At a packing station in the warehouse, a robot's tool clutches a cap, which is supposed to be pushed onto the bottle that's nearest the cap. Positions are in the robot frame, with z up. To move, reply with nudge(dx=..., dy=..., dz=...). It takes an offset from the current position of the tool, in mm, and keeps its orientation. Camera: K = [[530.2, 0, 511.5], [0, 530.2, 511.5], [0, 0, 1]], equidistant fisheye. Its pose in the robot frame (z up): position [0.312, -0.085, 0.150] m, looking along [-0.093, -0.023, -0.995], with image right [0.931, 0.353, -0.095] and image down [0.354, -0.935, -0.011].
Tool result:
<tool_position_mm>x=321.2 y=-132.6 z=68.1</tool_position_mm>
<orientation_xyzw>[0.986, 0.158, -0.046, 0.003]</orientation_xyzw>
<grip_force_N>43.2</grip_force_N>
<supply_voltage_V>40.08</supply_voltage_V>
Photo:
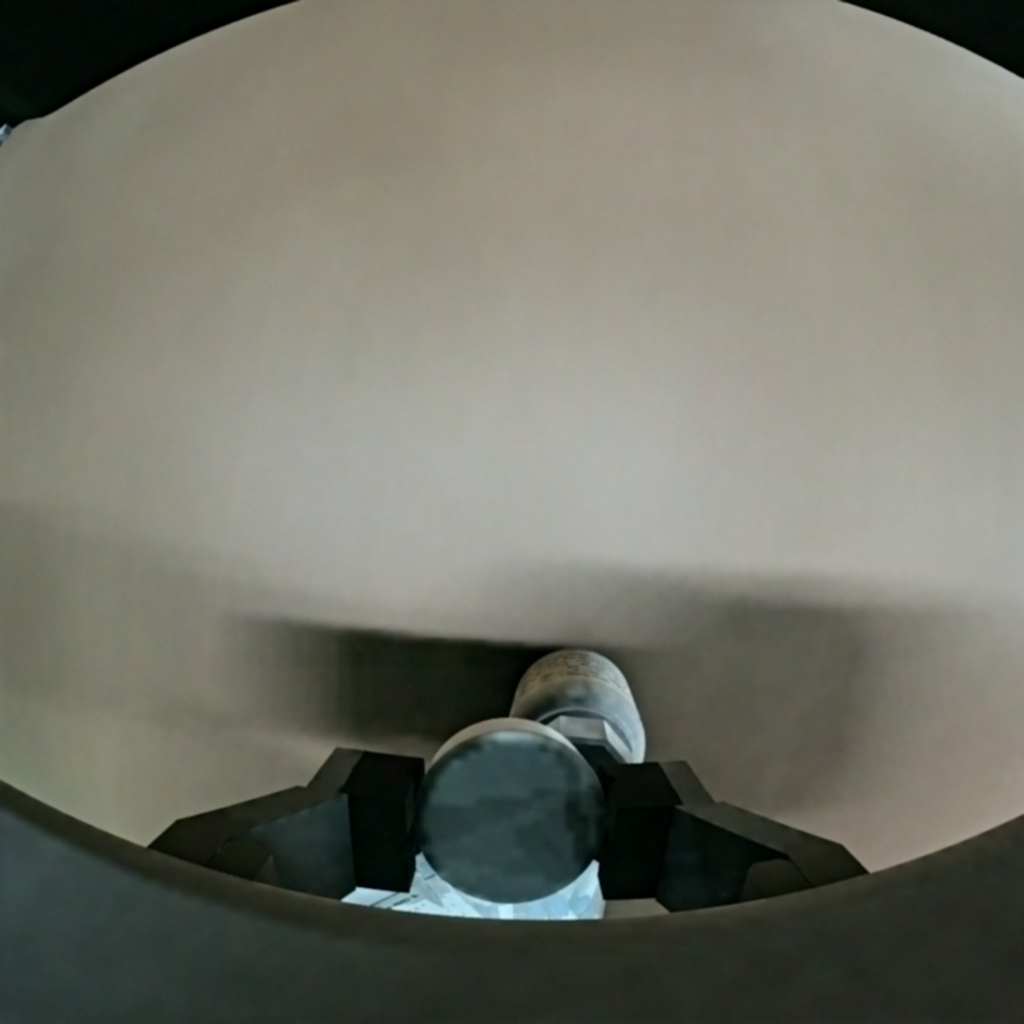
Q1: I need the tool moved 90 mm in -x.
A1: nudge(dx=-90.0, dy=0.0, dz=0.0)
